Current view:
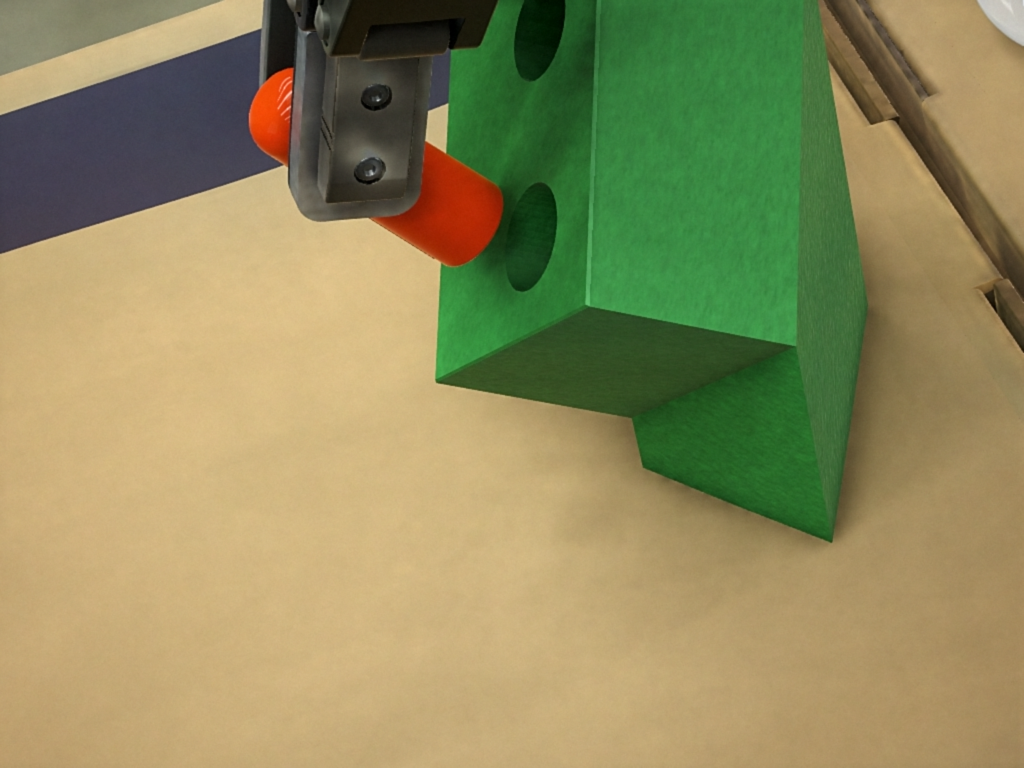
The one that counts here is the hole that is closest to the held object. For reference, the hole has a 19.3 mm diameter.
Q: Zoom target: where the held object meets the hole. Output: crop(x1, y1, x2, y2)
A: crop(60, 0, 610, 550)
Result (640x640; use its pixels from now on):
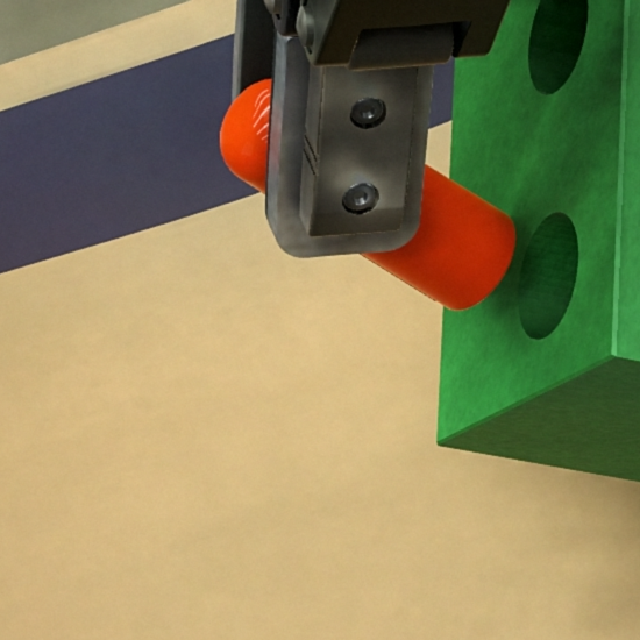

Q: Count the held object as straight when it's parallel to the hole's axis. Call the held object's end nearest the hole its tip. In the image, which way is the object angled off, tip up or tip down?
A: Tip down

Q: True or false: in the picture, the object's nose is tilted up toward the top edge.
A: False

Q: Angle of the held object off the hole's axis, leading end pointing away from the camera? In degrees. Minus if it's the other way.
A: +10

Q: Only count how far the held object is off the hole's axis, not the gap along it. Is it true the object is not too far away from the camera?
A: No
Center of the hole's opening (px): (547, 276)
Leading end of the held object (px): (478, 262)
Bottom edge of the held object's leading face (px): (454, 311)
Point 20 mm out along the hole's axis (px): (427, 252)
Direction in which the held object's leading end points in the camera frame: [0.71, 0.42, 0.57]
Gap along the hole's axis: 8.0 mm
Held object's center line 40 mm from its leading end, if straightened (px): (234, 213)
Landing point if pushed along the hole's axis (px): (526, 271)
